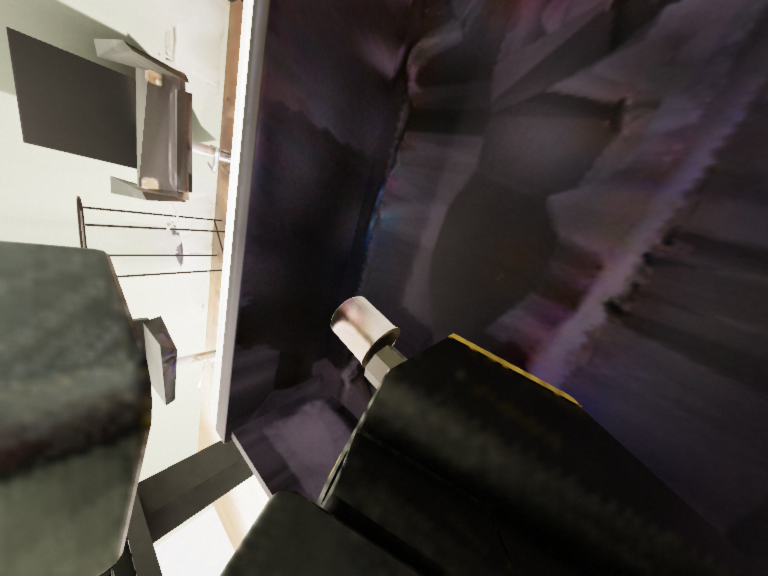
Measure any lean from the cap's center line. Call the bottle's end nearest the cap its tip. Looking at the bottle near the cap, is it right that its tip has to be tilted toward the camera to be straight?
Yes
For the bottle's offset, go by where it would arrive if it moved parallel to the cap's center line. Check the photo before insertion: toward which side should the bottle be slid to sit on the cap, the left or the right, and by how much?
The right, 4.7 mm
